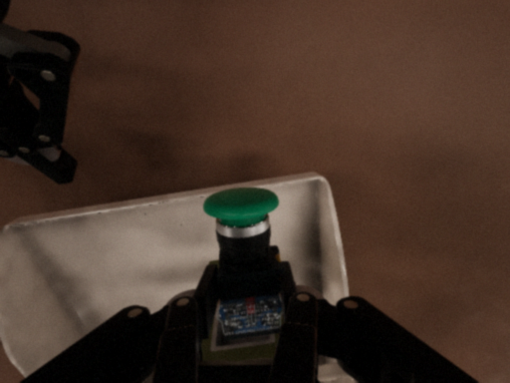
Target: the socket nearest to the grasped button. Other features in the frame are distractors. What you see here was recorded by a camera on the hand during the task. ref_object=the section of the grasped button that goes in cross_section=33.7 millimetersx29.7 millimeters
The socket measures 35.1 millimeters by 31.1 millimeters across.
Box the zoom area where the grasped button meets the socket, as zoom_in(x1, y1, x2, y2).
zoom_in(90, 73, 400, 383)
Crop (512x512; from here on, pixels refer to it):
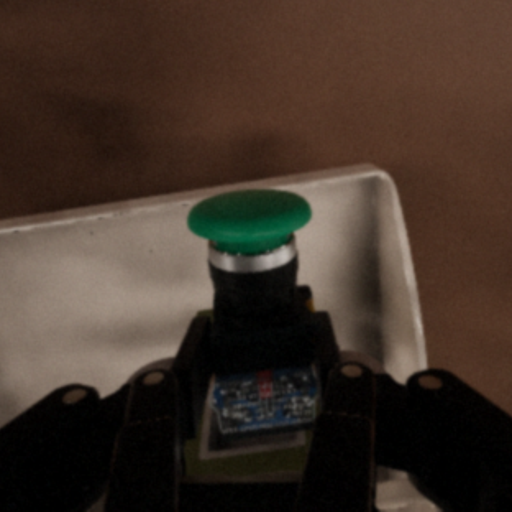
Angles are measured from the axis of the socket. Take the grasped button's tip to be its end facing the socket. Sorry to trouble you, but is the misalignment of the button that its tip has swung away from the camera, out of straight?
No
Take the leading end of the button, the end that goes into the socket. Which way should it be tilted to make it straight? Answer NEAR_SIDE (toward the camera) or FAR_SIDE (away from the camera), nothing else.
FAR_SIDE
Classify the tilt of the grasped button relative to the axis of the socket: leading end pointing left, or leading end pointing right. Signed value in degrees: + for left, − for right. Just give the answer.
7
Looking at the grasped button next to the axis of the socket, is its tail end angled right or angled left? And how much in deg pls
Right, 7°
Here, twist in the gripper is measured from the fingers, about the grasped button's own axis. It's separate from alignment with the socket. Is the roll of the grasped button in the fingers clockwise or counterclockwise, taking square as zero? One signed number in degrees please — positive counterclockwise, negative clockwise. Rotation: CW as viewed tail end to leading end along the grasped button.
7
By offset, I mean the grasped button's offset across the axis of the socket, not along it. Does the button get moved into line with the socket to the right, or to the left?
left
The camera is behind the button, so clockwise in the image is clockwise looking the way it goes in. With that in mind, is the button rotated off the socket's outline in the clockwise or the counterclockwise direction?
It's rotated off in the counterclockwise direction.
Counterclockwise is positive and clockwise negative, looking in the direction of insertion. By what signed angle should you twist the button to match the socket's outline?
-5°
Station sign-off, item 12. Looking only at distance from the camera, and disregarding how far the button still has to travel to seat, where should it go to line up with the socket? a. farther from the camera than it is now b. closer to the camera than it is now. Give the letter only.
a
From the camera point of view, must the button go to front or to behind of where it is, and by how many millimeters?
To behind, 15.0 mm
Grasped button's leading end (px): (265, 404)
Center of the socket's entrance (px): (252, 410)
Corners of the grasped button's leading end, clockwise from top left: (222, 383), (301, 373), (316, 429), (222, 442)
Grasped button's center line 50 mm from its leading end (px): (255, 281)
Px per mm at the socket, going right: 2.4
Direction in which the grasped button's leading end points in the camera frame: [0.07, 0.96, 0.27]
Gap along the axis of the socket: 19.0 mm
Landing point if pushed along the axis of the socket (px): (273, 438)
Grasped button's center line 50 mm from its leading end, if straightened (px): (239, 297)
